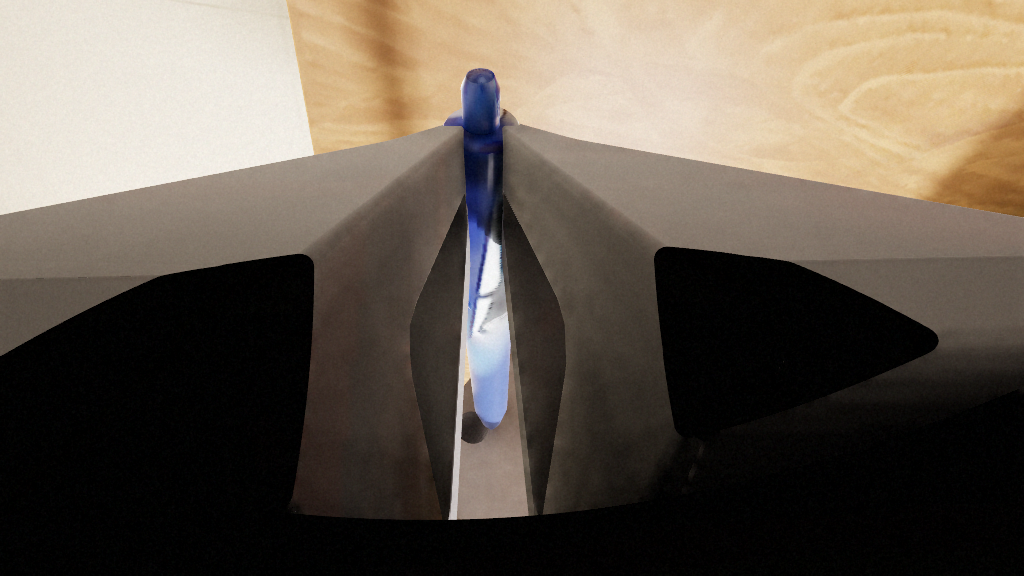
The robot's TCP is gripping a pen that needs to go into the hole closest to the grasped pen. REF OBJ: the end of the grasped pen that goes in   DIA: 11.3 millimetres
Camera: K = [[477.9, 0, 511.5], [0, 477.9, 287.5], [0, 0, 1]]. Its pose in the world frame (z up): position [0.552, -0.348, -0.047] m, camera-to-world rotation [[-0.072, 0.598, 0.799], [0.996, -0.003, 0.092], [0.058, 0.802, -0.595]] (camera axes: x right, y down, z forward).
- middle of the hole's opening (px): (472, 427)
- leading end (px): (491, 426)
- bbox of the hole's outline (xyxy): [456, 411, 488, 443]
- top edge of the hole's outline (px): (473, 411)
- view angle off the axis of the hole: 24°
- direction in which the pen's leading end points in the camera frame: [-0.02, 0.58, 0.81]
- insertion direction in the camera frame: [-0.28, 0.59, 0.76]
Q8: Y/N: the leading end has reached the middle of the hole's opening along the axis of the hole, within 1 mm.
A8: yes
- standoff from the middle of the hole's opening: 1 mm
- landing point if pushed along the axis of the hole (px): (491, 427)
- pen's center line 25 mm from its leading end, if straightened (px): (509, 399)
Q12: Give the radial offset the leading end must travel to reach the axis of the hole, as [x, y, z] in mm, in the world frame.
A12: [-1.5, -7.1, 0.4]
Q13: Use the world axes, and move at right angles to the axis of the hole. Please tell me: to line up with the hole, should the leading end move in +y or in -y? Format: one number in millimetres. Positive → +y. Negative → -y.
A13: -7
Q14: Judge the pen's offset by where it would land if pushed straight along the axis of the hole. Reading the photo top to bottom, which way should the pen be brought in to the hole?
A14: Toward the bottom
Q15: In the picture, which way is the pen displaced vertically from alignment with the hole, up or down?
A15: Up
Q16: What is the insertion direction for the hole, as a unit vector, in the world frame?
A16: [0.98, -0.21, 0.00]
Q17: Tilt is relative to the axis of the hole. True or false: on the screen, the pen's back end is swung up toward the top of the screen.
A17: False
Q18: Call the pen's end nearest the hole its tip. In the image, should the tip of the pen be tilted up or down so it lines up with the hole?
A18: down
